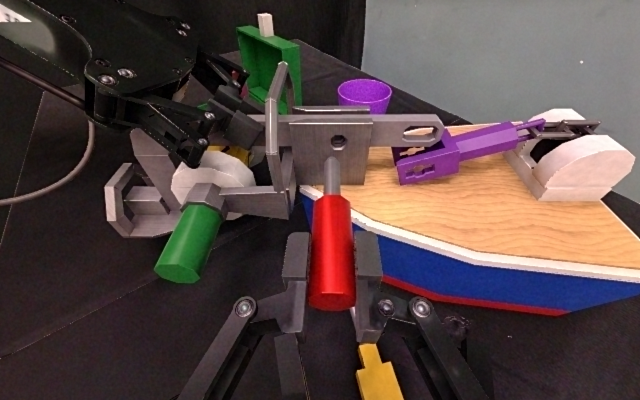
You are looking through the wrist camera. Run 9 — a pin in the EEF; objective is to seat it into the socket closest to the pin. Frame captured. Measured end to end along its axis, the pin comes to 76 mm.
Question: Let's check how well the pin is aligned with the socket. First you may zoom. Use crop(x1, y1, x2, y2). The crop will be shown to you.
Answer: crop(250, 90, 390, 230)
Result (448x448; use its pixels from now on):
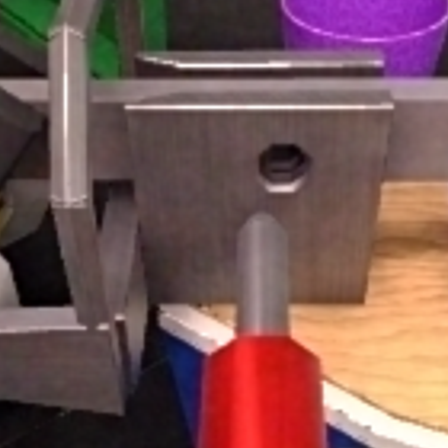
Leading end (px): [261, 221]
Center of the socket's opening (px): [283, 167]
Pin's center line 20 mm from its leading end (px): [262, 305]
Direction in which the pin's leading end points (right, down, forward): [0.03, -0.74, 0.67]
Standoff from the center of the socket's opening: 26.1 mm
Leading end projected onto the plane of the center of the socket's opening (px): [261, 135]
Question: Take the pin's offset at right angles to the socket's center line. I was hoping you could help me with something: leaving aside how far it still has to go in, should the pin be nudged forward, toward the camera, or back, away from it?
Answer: back
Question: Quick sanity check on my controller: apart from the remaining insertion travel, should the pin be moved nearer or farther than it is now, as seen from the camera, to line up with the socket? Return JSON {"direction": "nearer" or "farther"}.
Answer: {"direction": "farther"}
